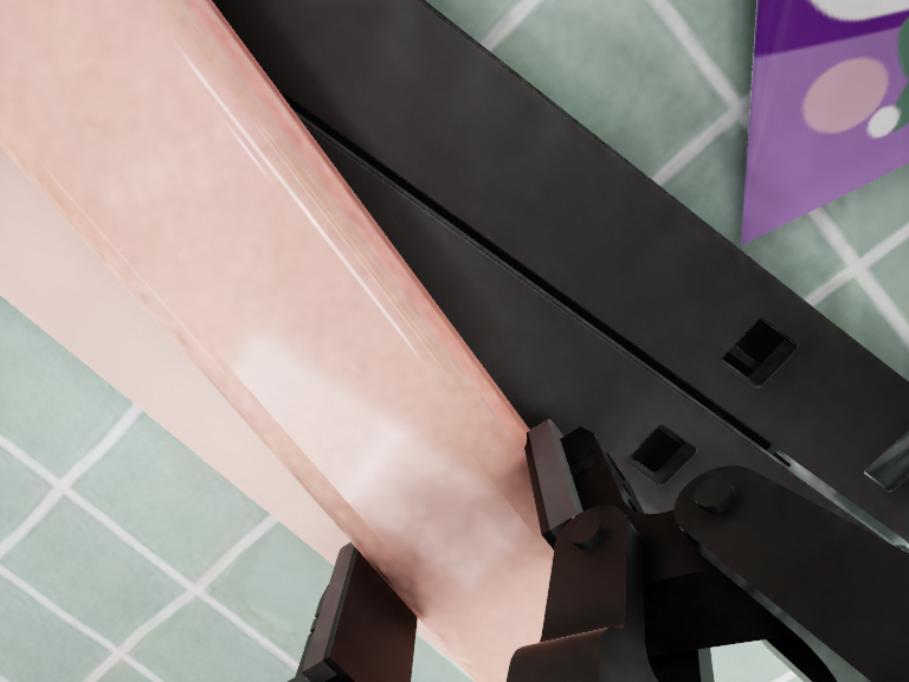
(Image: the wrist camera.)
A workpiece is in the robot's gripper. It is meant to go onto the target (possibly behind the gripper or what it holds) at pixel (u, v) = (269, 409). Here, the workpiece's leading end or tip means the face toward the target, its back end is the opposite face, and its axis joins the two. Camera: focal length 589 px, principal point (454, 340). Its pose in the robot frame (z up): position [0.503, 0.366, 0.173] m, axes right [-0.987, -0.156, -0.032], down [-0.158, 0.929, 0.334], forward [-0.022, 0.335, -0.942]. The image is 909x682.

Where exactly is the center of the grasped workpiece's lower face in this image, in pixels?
(350, 355)

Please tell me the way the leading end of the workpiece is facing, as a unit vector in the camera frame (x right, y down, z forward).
[0.02, -0.31, 0.95]

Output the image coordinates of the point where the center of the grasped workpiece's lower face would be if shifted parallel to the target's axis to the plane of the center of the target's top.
(364, 330)

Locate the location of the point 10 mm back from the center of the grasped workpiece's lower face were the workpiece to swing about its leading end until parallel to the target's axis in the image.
(340, 372)

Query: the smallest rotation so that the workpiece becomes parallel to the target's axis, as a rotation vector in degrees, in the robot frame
[-2, 0, 0]

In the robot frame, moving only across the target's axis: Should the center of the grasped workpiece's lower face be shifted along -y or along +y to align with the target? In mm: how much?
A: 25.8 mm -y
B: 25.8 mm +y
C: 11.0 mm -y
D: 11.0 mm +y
B

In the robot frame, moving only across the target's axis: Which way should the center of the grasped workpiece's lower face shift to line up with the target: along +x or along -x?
+x

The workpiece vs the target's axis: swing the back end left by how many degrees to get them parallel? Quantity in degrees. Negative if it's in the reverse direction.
0

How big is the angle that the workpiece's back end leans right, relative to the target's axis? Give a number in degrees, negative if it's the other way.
0

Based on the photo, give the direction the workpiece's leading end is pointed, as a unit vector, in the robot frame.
[0.00, 0.03, -1.00]

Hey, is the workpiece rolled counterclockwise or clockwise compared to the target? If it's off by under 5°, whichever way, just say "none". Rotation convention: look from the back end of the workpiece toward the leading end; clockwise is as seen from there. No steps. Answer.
clockwise

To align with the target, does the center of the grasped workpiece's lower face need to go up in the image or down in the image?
down

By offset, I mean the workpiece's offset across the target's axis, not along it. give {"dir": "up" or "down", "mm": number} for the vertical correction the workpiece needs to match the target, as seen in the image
{"dir": "down", "mm": 22.0}

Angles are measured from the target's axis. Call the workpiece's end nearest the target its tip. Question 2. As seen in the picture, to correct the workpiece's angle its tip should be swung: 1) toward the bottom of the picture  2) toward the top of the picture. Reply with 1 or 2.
2
